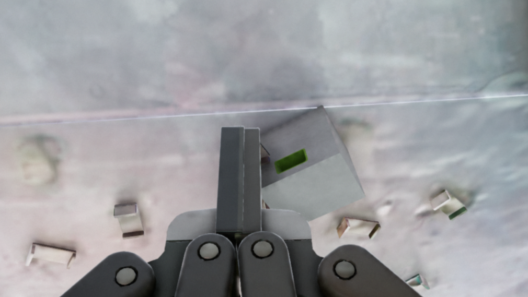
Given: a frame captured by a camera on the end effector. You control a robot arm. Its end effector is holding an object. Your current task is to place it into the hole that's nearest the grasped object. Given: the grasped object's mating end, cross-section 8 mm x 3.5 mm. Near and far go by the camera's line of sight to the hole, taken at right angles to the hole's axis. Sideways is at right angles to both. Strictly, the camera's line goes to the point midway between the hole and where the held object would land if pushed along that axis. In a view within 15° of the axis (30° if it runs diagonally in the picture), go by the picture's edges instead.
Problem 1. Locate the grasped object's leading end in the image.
(259, 161)

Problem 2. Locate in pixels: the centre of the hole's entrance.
(290, 161)

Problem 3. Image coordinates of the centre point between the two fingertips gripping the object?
(241, 149)

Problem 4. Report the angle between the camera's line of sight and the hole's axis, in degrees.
46°

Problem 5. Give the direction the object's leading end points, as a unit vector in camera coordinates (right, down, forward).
[0.41, 0.52, 0.75]

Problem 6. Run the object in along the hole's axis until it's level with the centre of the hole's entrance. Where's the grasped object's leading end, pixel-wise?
(261, 165)

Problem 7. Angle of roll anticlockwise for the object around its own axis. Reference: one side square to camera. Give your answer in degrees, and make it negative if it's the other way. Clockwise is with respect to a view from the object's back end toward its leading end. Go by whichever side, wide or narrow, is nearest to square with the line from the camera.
-32

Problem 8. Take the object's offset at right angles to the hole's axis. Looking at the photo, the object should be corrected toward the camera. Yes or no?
Yes

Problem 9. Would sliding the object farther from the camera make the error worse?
Yes

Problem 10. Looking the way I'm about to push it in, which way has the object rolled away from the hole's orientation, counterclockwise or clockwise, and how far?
Clockwise, 13°.

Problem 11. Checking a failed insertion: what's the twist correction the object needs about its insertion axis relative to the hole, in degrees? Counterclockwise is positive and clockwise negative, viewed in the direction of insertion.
13°

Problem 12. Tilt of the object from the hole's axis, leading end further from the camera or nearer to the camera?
further
